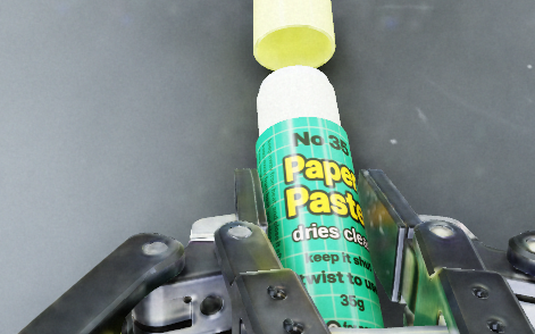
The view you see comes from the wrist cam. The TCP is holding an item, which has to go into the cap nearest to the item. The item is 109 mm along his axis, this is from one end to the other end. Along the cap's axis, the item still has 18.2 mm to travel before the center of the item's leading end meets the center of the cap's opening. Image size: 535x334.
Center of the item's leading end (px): [294, 88]
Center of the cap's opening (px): [293, 50]
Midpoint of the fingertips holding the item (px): [306, 199]
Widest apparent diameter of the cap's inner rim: 75 px
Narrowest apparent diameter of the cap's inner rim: 44 px
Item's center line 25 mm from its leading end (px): [301, 146]
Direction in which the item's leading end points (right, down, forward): [-0.01, -0.78, 0.62]
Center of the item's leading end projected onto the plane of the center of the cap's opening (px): [292, 47]
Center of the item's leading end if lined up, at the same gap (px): [296, 91]

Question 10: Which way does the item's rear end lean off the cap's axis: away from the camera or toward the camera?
Toward

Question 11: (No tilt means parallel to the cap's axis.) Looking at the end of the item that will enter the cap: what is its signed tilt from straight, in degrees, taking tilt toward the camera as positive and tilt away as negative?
-9°

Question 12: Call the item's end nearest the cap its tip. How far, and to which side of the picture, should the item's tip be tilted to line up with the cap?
3° to the right

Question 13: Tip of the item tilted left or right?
Left

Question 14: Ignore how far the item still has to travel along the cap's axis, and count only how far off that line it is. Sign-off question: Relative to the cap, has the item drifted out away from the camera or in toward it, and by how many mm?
In toward the camera, 2.0 mm

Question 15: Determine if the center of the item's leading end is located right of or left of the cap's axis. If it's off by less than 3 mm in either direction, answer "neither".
neither
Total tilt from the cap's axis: 10°
